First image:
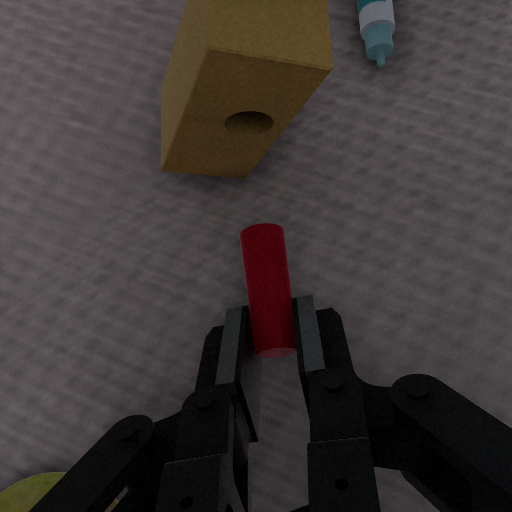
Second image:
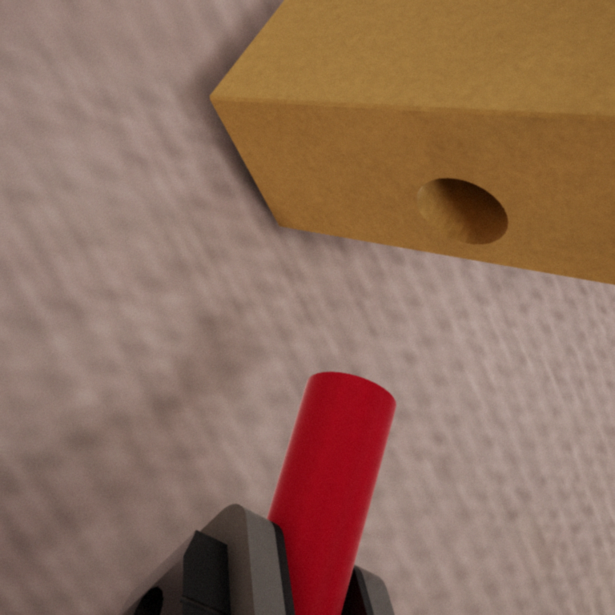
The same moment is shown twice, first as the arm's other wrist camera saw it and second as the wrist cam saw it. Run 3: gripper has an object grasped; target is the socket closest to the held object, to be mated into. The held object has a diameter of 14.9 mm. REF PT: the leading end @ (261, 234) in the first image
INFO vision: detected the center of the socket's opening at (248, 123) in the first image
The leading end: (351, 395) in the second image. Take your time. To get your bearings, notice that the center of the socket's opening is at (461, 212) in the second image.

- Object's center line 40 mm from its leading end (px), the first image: (276, 351)
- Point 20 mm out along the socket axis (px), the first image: (251, 179)
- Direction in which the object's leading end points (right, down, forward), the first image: [-0.11, -0.90, 0.42]
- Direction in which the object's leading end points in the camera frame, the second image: [0.28, -0.82, 0.51]
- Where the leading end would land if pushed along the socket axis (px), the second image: (437, 226)
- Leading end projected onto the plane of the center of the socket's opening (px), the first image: (257, 133)
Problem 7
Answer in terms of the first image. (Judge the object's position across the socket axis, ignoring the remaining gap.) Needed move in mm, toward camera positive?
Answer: 7 mm
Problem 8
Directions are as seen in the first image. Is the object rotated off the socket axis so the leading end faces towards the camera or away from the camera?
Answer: Away
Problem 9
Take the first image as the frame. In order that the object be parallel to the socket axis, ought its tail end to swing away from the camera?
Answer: Yes
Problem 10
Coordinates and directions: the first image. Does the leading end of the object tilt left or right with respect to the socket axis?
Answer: Left
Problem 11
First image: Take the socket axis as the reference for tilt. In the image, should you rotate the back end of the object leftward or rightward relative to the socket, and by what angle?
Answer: Leftward, 4°
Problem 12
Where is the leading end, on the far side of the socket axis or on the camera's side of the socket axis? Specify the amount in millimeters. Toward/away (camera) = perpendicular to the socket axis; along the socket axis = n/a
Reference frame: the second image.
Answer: Far side, 7 mm
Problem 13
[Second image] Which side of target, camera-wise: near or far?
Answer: Far.
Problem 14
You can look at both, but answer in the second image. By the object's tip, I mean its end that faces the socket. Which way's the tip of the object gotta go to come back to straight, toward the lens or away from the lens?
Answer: Toward
